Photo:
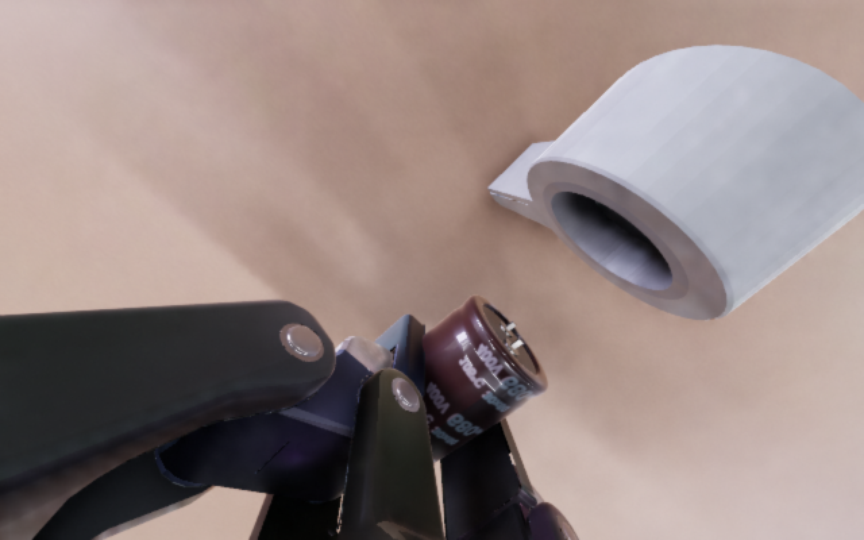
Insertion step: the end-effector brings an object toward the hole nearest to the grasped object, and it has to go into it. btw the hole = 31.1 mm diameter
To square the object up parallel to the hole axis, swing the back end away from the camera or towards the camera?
towards

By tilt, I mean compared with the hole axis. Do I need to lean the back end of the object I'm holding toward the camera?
Yes.

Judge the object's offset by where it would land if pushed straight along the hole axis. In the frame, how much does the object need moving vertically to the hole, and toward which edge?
2.9 mm, toward the top edge

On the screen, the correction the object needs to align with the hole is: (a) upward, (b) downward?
(a) upward

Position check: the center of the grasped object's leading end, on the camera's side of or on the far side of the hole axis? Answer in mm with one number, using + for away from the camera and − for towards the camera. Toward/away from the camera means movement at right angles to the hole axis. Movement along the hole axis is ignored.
7.1

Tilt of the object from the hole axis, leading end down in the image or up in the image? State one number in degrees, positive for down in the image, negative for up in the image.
4

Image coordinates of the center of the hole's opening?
[602, 241]

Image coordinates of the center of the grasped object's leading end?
[517, 331]

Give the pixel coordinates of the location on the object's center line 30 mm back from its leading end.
[438, 390]

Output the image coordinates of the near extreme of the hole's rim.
[625, 218]

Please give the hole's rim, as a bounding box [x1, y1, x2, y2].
[551, 191, 672, 290]

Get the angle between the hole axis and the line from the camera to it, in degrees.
71°

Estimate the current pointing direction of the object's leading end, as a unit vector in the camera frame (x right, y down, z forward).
[0.71, -0.65, -0.27]

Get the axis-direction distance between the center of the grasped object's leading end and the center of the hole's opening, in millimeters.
29.3 mm

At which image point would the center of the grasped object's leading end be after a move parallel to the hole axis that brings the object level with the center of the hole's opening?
[604, 255]
